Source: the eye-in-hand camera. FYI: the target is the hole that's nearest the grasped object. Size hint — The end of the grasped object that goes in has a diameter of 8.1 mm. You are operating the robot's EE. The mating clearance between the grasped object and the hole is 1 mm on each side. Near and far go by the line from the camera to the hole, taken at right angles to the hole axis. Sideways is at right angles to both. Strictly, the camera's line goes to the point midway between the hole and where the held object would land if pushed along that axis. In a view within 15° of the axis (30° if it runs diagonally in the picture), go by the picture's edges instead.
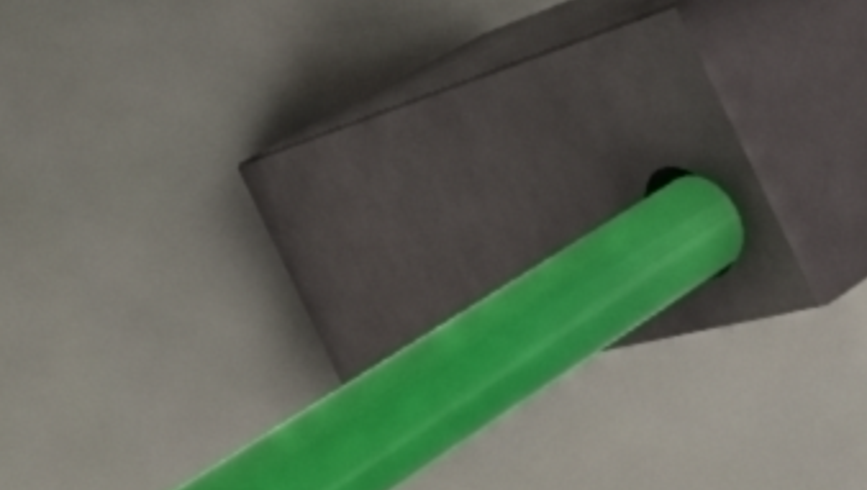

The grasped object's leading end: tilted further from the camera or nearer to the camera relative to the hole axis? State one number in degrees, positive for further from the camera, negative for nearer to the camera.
+7
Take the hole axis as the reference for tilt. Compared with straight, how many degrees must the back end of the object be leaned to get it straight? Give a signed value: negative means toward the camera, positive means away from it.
+7°
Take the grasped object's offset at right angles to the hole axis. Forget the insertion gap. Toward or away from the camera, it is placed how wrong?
Too much toward the camera
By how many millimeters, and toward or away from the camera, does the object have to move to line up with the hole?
2 mm away from the camera.
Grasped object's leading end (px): (703, 221)
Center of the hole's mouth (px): (689, 222)
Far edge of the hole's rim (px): (658, 241)
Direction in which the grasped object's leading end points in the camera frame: [0.65, -0.31, 0.69]
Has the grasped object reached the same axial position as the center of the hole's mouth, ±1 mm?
Yes
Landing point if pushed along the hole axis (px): (708, 218)
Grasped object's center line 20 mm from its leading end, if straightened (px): (528, 330)
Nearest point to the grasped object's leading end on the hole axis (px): (684, 225)
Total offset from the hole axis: 3 mm
